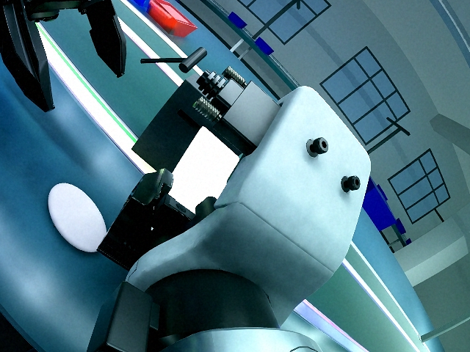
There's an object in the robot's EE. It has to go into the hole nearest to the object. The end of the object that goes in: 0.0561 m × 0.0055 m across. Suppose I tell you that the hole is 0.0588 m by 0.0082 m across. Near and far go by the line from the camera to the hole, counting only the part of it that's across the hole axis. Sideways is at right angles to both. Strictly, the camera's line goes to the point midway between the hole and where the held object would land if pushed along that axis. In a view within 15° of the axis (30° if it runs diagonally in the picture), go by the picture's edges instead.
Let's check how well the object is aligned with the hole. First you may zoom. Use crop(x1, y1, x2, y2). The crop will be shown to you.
crop(130, 90, 300, 260)
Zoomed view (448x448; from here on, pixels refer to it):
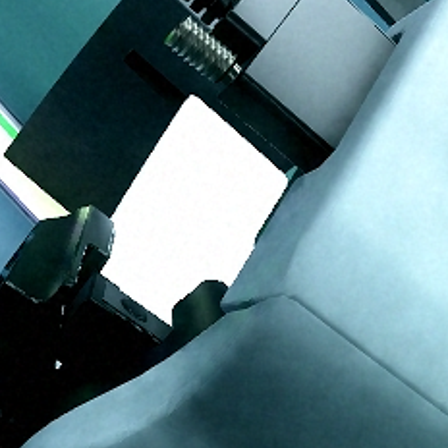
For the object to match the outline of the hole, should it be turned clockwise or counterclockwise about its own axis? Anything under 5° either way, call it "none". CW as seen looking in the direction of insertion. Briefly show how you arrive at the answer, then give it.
Across its leading end, its midline runs from (190, 97) to (283, 179)
Matched to the hole, that would run from (190, 97) to (282, 180)
So it's rolled about 1° counterclockwise
Answer: none
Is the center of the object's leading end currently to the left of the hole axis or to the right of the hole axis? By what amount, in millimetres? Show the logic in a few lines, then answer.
Leading end at (237, 139), hole at (175, 98)
Gap along the axis ≈ 7.9 mm
Pushed straight in, it lands at (240, 131)
Its miss has a component of 72.9 px right
Scale that way ≈ 2.27 px/mm
Offset = 72.9 / 2.27 = 32.1 mm
Answer: 32.1 mm right
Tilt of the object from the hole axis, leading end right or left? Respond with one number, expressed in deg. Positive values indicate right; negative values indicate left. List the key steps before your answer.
Leading end at (237, 139)
50 mm back along its center line: (213, 199)
If it were straight, that would be at (212, 199)
The difference has a component of 0.7 px right
At about 2.74 px/mm, that's 0.7 / 2.74 = 0.3 mm
Its back end leans asin(0.3 / 50) = 0° that way
Answer: 0
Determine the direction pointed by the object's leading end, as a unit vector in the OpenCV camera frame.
[0.13, -0.55, 0.83]
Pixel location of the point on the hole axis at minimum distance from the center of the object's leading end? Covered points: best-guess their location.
(171, 105)
